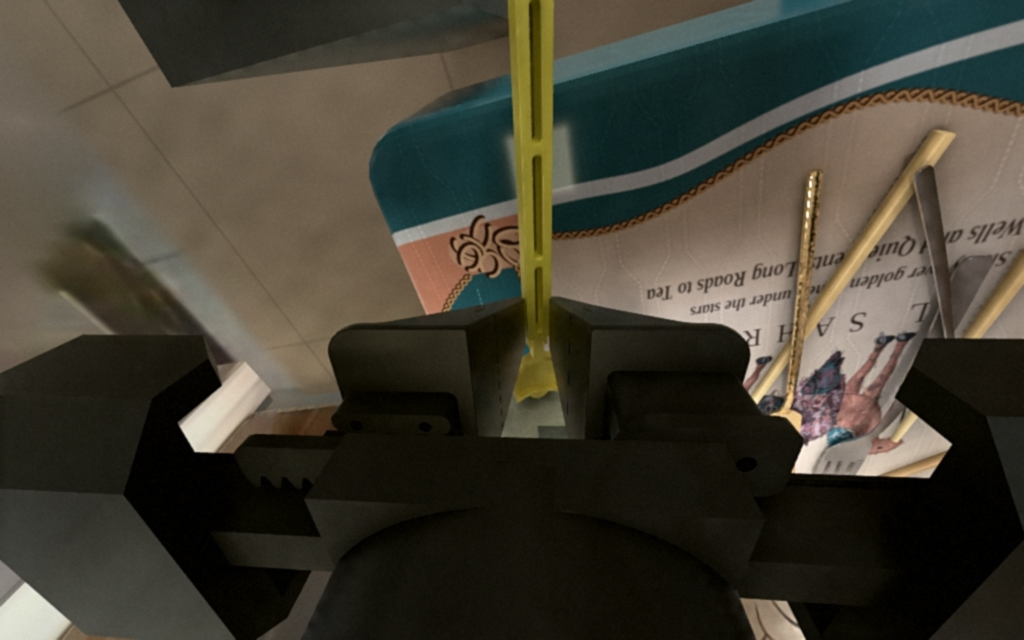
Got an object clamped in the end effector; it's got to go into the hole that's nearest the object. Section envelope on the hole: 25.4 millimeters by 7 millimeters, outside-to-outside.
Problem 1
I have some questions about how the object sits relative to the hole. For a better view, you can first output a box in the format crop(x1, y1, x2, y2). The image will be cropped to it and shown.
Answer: crop(430, 200, 710, 480)
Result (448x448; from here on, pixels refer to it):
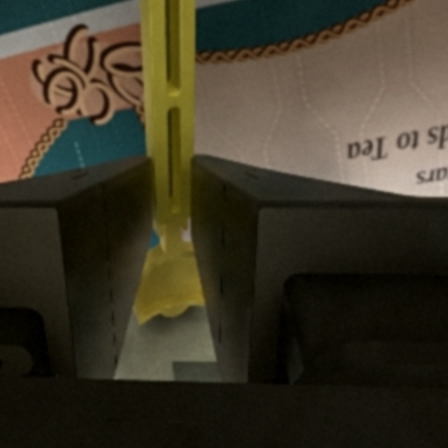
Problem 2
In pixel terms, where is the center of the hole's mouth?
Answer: (219, 372)
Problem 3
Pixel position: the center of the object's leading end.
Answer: (172, 310)
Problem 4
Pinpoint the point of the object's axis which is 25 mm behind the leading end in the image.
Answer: (170, 243)
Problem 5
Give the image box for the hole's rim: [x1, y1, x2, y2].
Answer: [170, 361, 269, 384]
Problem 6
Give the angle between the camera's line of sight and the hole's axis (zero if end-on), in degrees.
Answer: 37.3
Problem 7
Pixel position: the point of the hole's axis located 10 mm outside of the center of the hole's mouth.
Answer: (217, 347)
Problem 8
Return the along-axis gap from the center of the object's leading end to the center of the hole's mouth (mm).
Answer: 8.3
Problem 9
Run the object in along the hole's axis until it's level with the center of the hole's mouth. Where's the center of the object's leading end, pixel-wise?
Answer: (174, 330)
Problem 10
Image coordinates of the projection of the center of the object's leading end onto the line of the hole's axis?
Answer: (217, 351)
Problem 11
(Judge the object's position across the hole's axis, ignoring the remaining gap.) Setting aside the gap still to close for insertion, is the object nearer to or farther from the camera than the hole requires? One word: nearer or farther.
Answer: farther
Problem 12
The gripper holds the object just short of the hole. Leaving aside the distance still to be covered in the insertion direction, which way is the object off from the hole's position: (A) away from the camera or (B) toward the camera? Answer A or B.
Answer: A
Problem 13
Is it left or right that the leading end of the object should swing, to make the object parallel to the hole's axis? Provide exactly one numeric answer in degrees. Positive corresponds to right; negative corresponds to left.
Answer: +4.2
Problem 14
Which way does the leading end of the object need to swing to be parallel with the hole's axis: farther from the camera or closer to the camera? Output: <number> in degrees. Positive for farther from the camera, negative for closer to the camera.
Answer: -1.3
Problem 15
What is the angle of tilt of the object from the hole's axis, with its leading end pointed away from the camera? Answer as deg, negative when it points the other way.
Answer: +1.3
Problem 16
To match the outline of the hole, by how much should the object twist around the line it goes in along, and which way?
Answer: Clockwise, 22.9°.
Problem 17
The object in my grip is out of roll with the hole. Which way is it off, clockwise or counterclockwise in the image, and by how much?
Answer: Counterclockwise, by 22.9°.
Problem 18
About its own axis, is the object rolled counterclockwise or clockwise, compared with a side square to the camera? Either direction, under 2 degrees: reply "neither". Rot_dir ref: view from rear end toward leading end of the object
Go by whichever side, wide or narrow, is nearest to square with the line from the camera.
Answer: Counterclockwise
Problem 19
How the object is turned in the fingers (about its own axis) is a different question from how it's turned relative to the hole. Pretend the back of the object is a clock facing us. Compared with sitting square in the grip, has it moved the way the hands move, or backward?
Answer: It has moved backward, 20.6°.
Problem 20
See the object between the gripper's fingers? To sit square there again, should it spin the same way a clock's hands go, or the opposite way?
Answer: It should spin the same way as a clock's hands, by 20.6°.
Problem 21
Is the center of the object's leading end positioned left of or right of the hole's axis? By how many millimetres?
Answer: 10.9 mm left
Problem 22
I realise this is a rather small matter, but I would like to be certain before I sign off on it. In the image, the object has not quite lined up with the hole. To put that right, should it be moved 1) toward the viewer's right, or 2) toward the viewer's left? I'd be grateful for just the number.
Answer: 1
